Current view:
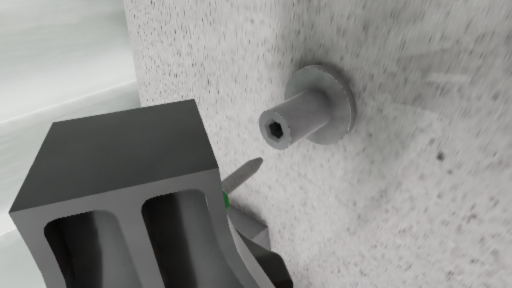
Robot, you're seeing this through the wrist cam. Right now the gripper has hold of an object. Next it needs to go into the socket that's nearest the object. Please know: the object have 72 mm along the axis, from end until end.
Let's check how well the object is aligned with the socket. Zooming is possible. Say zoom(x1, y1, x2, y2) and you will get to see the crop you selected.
zoom(190, 100, 300, 210)
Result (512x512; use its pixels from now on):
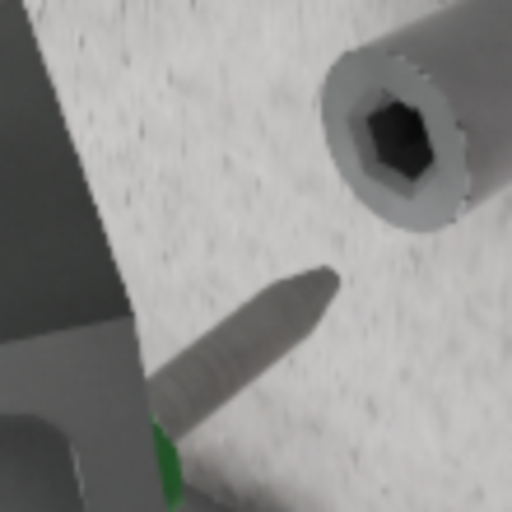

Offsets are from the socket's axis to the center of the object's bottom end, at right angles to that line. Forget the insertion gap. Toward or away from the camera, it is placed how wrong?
Too far away from the camera

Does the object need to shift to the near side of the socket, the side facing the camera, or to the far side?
near

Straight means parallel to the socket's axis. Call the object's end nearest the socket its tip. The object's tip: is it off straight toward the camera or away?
Away, by 3°.

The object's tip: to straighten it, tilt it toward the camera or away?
Toward, by 3°.

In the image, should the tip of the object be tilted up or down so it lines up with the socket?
down

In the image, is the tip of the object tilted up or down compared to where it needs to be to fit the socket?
up

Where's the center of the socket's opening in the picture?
[391, 142]

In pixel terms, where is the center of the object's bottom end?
[331, 277]

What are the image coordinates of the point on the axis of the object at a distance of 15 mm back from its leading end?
[239, 349]

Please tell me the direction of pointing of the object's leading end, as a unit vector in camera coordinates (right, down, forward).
[0.63, -0.46, 0.62]

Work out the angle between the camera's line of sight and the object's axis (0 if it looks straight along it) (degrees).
52

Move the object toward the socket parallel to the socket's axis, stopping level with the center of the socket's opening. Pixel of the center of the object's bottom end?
[398, 236]

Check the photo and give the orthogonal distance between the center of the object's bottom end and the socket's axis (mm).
11.8
